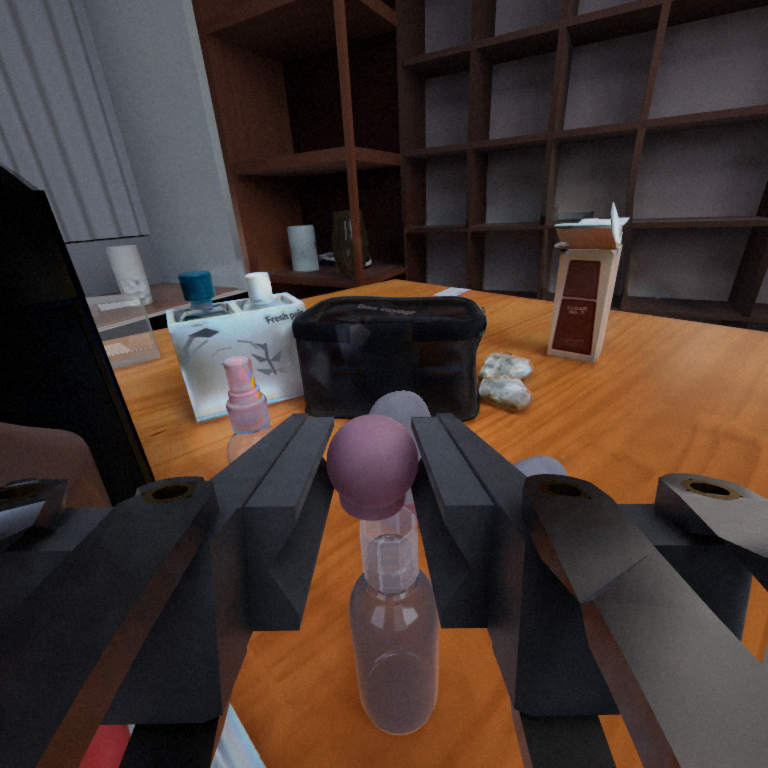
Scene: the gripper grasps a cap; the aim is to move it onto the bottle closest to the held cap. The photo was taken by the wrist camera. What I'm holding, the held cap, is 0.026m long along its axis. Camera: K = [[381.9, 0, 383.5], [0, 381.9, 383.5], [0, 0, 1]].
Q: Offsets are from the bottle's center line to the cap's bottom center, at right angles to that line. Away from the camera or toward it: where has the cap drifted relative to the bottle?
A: Toward it

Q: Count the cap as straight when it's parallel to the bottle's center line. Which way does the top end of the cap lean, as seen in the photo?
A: Right

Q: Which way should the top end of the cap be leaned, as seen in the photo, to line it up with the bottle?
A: Left

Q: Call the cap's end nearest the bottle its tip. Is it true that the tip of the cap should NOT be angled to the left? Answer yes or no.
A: yes

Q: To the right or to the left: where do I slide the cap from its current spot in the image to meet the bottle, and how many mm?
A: To the right, 4.1 mm
